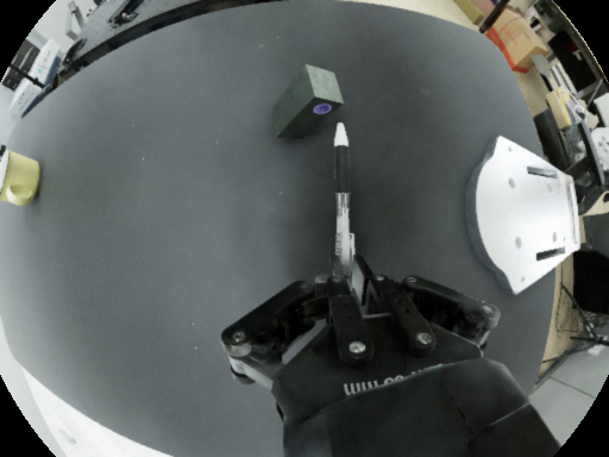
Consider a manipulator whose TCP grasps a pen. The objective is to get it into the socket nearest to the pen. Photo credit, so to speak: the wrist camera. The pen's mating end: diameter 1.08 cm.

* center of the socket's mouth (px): (322, 109)
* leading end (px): (340, 123)
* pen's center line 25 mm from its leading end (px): (341, 155)
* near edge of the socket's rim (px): (321, 105)
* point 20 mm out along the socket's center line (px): (327, 130)
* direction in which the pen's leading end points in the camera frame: [-0.01, -1.00, -0.09]
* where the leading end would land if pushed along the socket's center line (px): (335, 104)
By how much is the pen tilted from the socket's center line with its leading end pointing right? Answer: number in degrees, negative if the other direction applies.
11
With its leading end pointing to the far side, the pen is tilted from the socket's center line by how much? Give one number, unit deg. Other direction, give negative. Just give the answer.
-7
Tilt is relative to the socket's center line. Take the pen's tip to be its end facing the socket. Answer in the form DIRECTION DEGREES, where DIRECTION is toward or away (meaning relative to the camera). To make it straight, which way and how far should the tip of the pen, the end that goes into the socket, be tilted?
away 7
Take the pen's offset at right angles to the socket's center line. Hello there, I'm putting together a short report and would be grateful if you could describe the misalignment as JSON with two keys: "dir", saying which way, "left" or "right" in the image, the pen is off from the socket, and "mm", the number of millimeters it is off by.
{"dir": "right", "mm": 10.6}
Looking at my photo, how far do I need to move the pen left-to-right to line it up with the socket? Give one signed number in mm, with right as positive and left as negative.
-10.6 mm
